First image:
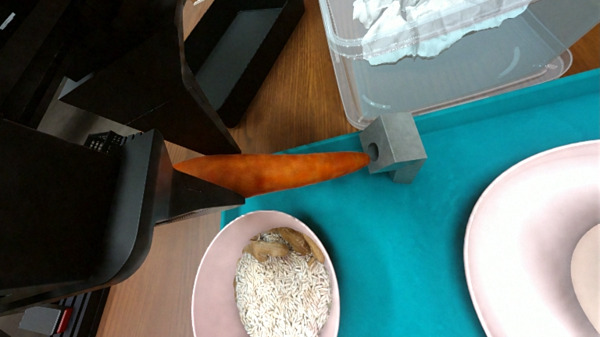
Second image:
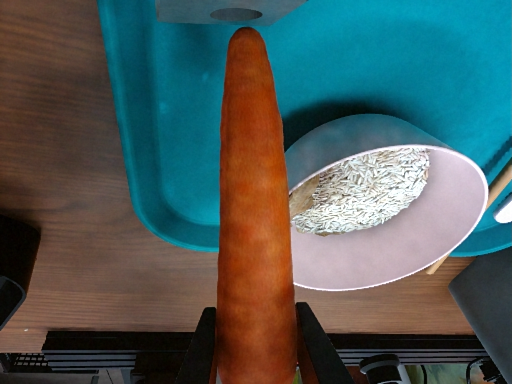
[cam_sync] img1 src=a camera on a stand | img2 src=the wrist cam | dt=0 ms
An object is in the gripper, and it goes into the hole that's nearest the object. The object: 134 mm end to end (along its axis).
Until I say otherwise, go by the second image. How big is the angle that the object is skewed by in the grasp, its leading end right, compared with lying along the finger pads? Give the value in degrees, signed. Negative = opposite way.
-1

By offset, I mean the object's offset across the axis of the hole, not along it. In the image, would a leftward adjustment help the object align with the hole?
Yes

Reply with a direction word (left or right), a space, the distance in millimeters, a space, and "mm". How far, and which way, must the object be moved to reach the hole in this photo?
left 2.5 mm

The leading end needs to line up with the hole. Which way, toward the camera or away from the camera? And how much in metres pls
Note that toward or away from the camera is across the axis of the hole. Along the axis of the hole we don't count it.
toward, 0.0047 m
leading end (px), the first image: (369, 159)
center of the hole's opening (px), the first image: (373, 152)
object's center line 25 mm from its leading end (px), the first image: (337, 163)
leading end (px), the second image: (246, 25)
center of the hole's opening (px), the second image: (236, 14)
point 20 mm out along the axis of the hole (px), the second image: (239, 95)
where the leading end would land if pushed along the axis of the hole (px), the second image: (246, 19)
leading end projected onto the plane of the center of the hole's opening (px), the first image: (371, 158)
